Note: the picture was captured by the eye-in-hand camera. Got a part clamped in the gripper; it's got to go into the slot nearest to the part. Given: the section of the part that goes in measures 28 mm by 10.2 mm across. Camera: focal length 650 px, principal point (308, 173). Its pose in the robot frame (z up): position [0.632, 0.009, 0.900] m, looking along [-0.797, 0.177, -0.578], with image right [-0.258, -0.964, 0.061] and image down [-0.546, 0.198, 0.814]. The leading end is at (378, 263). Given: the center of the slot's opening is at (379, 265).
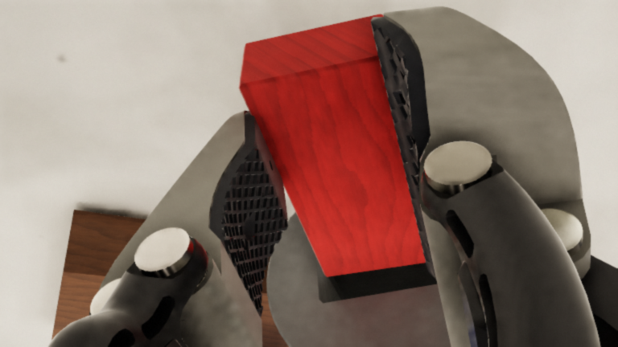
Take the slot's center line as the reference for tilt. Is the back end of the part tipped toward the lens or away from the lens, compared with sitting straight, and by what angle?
Away from the lens, 10°
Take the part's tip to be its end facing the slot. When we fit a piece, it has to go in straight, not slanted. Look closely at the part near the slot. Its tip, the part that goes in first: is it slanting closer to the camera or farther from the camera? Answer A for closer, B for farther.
A
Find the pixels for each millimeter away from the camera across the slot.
3.5
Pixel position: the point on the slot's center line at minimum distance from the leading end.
(377, 261)
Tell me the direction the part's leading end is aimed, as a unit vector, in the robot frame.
[-0.98, 0.01, 0.17]
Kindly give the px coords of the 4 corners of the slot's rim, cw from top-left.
(315, 250), (437, 228), (448, 282), (319, 303)
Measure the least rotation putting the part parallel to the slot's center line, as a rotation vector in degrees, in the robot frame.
[0, -10, 1]
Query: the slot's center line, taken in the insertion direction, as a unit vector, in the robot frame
[-1.00, 0.00, 0.00]
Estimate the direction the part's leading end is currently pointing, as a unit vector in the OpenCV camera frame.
[0.25, 0.68, 0.69]
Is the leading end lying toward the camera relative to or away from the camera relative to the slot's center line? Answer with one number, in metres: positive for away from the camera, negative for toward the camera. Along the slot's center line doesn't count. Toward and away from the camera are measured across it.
-0.0004
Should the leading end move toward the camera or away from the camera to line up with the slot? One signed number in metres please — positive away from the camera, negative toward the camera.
0.0004
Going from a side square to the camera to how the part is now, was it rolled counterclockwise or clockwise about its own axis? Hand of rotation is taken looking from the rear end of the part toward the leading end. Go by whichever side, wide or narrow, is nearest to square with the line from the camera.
clockwise
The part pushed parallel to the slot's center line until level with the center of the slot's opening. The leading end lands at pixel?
(379, 267)
